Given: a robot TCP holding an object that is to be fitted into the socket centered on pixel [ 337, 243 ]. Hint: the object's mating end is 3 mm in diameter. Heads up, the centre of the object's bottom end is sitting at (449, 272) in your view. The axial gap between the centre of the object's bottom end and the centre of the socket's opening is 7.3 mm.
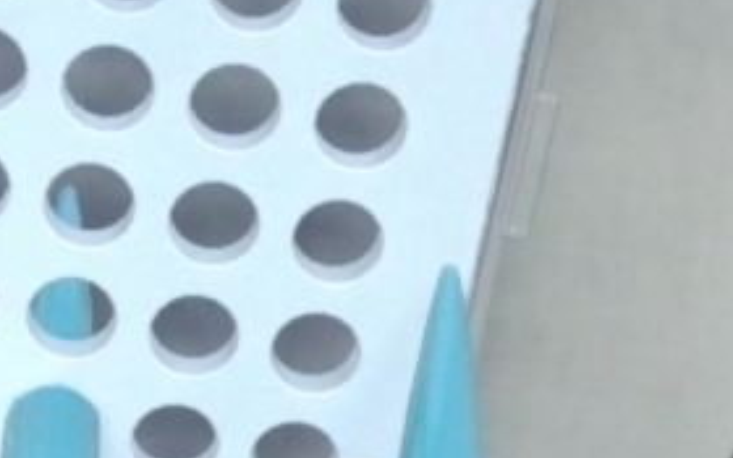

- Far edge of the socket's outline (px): (343, 283)
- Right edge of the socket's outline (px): (381, 236)
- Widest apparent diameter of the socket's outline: 89 px
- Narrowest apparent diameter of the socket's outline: 82 px
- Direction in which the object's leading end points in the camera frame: [0.12, -0.45, 0.89]
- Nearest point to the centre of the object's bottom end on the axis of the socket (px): (341, 278)
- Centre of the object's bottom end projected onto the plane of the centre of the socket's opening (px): (443, 237)
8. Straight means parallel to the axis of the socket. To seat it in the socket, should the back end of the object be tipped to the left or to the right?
right
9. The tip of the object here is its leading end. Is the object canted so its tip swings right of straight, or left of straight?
Right
